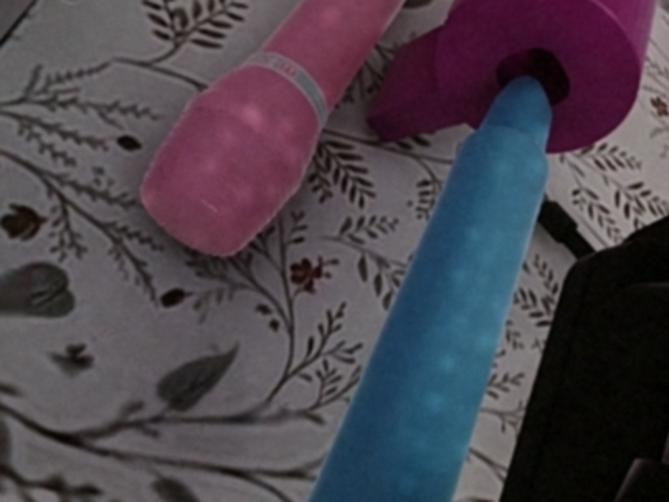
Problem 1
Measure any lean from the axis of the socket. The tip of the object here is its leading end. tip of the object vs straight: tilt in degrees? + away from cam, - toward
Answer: +4.1°
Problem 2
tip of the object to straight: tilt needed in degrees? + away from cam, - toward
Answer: -4.1°
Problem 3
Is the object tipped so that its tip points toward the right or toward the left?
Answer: Its tip points toward the right.
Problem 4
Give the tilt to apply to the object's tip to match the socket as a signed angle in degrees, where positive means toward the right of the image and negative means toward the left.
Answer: -1.8°
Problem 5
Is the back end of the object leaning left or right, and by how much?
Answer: Left, 1.8°
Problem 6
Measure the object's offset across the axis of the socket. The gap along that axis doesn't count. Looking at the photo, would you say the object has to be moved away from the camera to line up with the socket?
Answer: No
